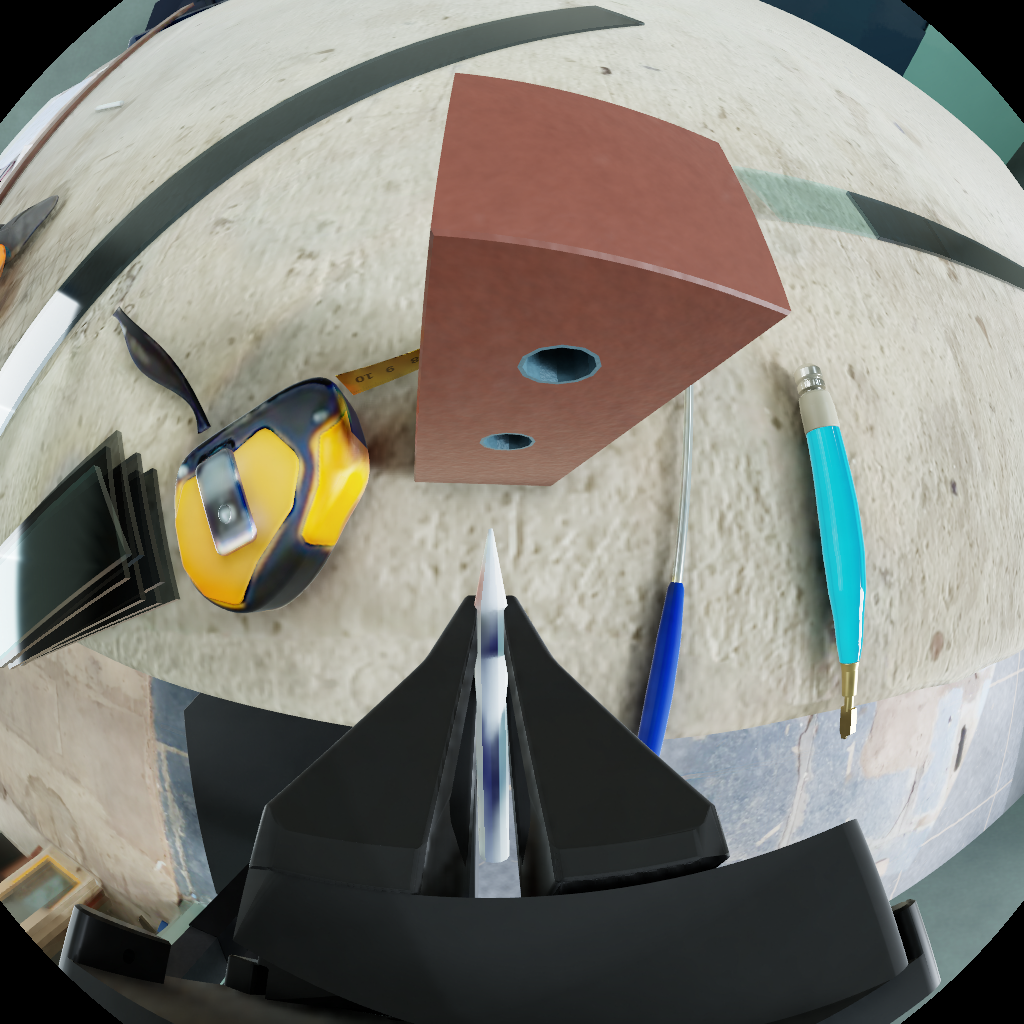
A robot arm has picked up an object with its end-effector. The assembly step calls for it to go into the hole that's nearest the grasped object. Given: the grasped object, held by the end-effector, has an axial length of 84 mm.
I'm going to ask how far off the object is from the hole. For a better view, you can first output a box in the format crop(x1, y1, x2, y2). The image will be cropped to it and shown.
crop(330, 360, 660, 690)
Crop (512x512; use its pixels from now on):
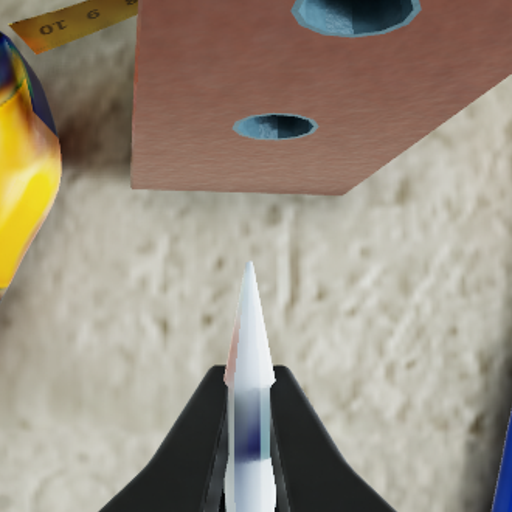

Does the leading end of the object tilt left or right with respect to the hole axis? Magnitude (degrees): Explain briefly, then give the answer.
Leading end at (249, 261)
30 mm back along its center line: (249, 462)
If it were straight, that would be at (252, 462)
The difference has a component of 2.3 px left
At about 6.78 px/mm, that's 2.3 / 6.78 = 0.3 mm
Its back end leans asin(0.3 / 30) = 1° that way, so its leading end points right
Answer: Right, 1 degree

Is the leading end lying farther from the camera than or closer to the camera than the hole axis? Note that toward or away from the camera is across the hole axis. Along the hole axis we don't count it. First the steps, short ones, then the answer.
Leading end at (249, 261), hole at (275, 127)
Gap along the axis ≈ 23.4 mm
Pushed straight in, it lands at (248, 112)
Its miss has a component of 14.8 px closer to the camera
Scale that way ≈ 2.0 px/mm
Offset = 14.8 / 2.0 = 7.4 mm
Answer: Closer

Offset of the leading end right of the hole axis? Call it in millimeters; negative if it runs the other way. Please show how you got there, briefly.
Leading end at (249, 261), hole at (275, 127)
Gap along the axis ≈ 23.4 mm
Pushed straight in, it lands at (248, 112)
Its miss has a component of 27.2 px left
Scale that way ≈ 6.19 px/mm
Offset = 27.2 / 6.19 = 4.4 mm
Answer: -4.4

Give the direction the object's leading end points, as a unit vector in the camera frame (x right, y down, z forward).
[-0.01, -0.99, 0.16]

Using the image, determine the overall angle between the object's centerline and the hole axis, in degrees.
1 degree
